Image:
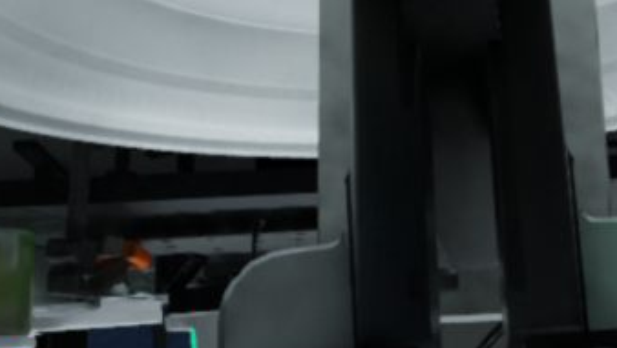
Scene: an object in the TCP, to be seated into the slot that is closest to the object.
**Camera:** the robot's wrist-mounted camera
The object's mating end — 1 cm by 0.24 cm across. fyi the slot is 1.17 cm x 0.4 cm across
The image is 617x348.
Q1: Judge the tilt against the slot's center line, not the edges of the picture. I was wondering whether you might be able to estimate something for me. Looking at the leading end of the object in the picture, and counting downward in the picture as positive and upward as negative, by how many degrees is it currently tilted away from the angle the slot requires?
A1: +15°

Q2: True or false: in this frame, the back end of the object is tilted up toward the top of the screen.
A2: True

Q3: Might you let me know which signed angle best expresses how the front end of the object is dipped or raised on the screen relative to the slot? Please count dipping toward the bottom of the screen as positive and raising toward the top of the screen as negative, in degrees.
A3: +15°

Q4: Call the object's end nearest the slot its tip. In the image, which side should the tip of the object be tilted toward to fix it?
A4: Left

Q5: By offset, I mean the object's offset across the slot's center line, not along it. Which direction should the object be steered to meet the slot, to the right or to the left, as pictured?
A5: It should be steered to the left.

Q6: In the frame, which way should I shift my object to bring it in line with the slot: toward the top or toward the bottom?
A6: bottom

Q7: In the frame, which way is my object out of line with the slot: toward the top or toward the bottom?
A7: top

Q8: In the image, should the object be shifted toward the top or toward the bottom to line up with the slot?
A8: Toward the bottom
